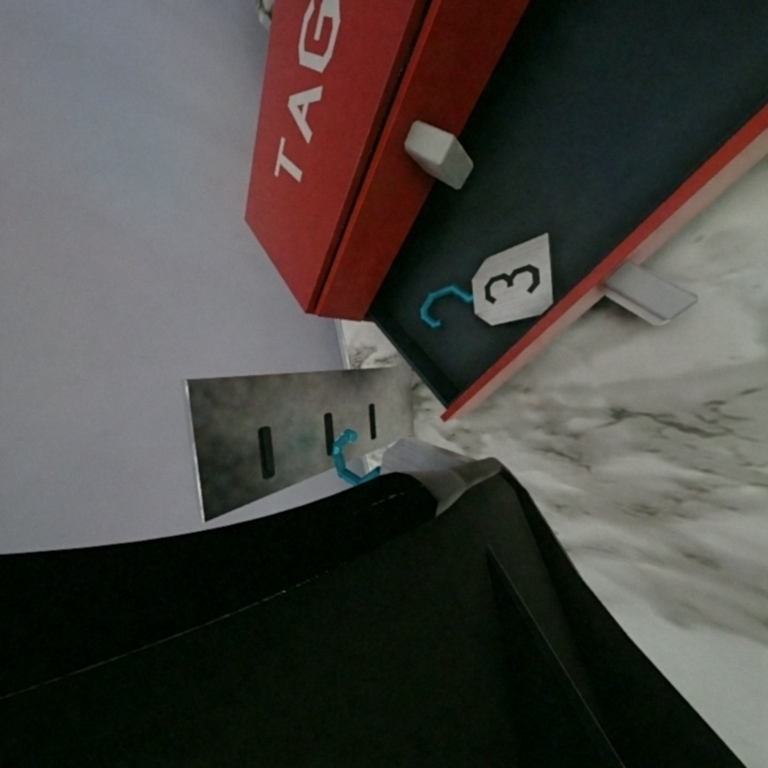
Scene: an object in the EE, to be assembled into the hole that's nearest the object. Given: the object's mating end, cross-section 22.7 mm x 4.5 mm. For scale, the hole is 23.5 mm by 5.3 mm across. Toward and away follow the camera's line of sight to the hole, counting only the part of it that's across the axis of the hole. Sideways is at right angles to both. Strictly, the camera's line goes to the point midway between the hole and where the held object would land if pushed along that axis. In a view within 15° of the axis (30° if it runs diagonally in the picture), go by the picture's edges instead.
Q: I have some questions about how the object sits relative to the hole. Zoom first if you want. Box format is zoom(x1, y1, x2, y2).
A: zoom(290, 380, 400, 490)
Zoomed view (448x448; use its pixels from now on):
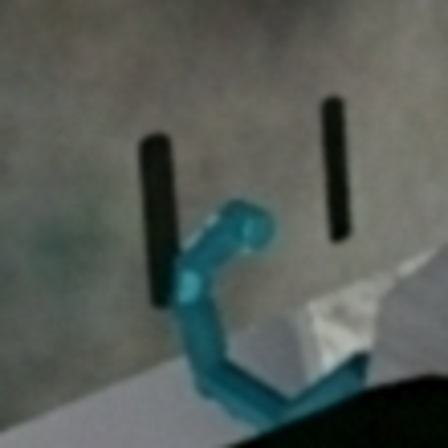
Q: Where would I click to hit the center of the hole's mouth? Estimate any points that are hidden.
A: (161, 221)
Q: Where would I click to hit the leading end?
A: (183, 275)
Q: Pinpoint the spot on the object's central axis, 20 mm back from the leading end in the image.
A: (284, 332)
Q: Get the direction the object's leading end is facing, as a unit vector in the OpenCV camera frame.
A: [-0.69, -0.10, 0.72]
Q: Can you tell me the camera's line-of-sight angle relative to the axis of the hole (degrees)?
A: 35
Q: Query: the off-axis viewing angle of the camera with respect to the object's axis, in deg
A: 38
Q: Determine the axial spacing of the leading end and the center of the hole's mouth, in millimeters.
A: 10.4
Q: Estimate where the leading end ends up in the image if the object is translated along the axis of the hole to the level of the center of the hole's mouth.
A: (137, 259)
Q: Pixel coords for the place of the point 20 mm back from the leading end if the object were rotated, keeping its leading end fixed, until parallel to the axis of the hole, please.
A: (291, 313)
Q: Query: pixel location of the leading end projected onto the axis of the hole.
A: (207, 234)
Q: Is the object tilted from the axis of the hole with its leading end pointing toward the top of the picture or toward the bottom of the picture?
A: up
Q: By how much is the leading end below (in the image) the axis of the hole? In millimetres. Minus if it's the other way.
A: 5.4
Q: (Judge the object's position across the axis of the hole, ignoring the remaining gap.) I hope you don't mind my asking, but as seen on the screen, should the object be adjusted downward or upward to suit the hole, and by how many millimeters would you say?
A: Upward, 5.4 mm
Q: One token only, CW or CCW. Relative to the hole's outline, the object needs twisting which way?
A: CCW
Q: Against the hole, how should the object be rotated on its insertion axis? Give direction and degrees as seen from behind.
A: Anticlockwise 11°
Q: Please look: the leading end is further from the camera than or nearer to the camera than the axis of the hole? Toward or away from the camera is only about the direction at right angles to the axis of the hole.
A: nearer
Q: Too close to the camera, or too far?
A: Too close.
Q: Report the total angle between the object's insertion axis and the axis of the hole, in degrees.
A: 6
